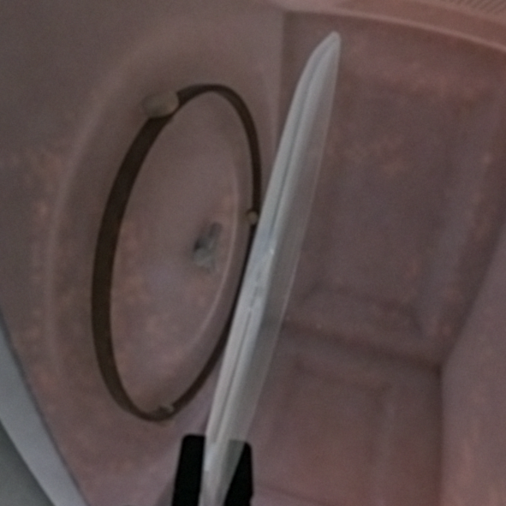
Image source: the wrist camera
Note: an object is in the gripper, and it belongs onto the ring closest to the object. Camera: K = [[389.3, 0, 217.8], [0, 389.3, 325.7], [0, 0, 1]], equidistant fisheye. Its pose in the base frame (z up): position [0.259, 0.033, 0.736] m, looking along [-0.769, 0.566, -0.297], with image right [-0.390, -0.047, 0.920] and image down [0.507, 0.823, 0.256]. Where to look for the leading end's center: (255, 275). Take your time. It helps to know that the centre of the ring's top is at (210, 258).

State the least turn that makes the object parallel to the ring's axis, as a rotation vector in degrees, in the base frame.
[7, 10, 0]
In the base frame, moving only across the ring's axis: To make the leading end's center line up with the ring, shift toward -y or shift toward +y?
-y
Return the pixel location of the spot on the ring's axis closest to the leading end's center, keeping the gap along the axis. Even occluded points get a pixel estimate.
(256, 269)
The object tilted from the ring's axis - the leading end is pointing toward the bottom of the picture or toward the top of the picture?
Up
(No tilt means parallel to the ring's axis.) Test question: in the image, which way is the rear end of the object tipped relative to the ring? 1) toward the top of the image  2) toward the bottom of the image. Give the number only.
2
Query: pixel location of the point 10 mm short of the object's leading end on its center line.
(274, 280)
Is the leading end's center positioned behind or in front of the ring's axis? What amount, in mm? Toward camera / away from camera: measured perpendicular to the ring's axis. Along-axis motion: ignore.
0.3 mm behind
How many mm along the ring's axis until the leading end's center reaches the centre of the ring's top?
25.9 mm
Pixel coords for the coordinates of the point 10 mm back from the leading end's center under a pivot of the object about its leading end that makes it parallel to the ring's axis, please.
(274, 279)
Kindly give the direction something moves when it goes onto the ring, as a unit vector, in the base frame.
[0.00, 0.00, -1.00]
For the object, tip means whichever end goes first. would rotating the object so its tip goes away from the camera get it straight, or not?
yes
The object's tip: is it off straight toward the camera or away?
Toward, by 12°.
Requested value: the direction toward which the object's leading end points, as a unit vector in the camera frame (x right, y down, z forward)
[-0.96, -0.26, 0.08]
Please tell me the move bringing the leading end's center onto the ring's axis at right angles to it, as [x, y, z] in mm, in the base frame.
[-1.1, -2.8, 0.0]
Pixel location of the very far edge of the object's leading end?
(259, 274)
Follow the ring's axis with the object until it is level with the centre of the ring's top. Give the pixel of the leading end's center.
(209, 264)
